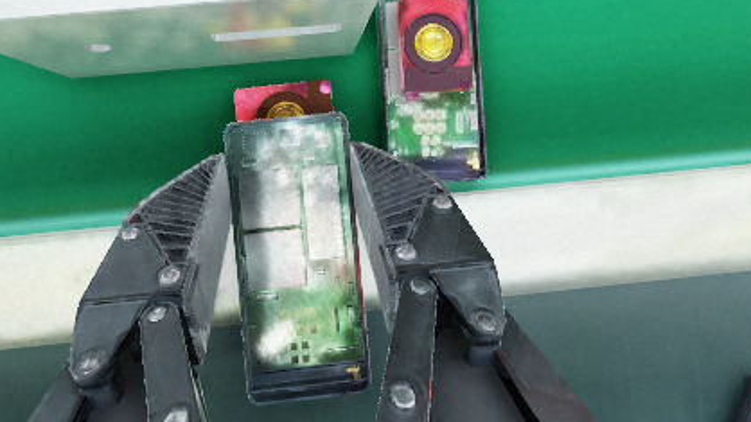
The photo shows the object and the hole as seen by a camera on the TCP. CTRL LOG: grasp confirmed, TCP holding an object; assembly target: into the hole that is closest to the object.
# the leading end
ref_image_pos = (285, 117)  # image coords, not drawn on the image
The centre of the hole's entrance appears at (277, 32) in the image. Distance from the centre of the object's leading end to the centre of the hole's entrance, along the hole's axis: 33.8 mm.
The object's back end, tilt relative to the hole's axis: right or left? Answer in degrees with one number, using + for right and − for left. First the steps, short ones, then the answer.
Leading end at (285, 117)
50 mm back along its center line: (297, 239)
If it were straight, that would be at (296, 240)
The difference has a component of 1.1 px right
At about 2.47 px/mm, that's 1.1 / 2.47 = 0.4 mm
Its back end leans asin(0.4 / 50) = 0° that way
Final answer: 0

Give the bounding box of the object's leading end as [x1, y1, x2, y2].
[227, 111, 342, 123]

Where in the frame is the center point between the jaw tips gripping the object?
(290, 170)

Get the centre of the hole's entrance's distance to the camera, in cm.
17.0 cm

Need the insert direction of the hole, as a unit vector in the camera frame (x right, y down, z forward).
[-0.09, -1.00, 0.02]

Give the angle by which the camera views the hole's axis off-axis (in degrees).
73 degrees

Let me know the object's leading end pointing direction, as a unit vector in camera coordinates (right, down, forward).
[-0.10, -0.99, 0.00]

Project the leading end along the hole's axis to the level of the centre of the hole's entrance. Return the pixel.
(277, 35)
